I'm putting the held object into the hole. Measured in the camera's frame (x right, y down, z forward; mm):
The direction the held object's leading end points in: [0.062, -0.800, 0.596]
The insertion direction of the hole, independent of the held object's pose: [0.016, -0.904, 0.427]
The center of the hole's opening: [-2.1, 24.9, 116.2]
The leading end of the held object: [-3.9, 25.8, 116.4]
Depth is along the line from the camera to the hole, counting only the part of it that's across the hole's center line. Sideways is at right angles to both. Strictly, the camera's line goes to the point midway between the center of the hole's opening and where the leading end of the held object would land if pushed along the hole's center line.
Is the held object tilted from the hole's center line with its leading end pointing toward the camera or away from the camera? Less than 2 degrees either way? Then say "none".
Away

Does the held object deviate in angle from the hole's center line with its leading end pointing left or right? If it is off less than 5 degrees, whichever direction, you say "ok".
ok

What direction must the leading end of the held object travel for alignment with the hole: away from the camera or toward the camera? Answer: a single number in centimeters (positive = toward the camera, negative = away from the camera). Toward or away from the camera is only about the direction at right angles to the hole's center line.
+0.06

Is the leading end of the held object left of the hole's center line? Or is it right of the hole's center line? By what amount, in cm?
Left, 0.18 cm
